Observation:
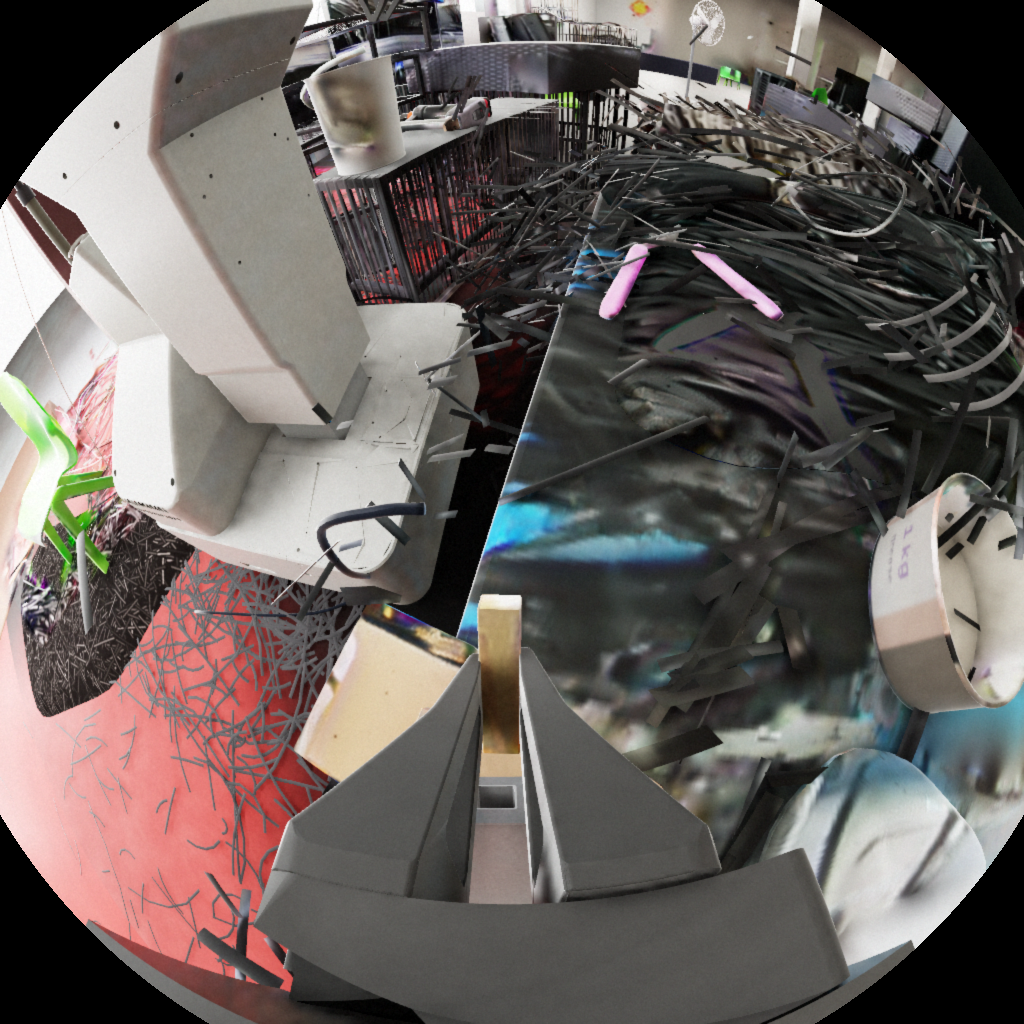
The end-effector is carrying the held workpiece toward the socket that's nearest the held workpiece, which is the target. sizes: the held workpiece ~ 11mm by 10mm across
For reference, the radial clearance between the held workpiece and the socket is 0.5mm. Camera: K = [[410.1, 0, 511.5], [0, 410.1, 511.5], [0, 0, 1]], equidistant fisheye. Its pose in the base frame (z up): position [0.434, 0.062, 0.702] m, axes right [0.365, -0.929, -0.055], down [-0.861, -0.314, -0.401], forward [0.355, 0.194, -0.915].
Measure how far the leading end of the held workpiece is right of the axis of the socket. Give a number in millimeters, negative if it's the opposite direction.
2.6
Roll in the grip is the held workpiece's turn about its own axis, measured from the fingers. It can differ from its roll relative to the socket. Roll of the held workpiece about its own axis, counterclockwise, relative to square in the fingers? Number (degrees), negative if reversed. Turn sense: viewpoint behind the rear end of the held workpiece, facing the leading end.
-2
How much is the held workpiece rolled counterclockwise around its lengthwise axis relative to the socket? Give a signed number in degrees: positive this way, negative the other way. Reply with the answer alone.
-2
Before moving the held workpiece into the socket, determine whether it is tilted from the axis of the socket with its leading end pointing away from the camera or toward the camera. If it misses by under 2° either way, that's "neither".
away
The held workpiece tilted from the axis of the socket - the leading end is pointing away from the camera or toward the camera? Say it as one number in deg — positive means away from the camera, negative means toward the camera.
6
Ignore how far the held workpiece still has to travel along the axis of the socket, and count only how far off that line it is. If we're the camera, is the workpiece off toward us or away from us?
away from us
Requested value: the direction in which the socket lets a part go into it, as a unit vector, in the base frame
[-0.84, -0.32, -0.44]
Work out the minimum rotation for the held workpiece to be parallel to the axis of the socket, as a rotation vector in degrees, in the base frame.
[-2, 5, 1]
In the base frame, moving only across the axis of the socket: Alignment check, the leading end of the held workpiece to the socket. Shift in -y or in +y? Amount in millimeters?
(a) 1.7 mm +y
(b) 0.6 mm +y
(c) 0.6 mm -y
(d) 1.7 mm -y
b
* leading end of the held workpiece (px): (501, 744)
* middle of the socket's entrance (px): (495, 796)
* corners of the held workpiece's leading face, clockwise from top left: (485, 733), (520, 734), (519, 754), (482, 753)
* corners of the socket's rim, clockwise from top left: (477, 786), (514, 786), (515, 807), (475, 807)
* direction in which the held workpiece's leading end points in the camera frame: [0.00, 0.99, 0.14]
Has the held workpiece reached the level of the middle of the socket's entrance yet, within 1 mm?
no
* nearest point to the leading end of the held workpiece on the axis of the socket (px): (493, 756)
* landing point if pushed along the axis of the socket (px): (503, 783)
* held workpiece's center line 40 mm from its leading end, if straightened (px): (499, 624)
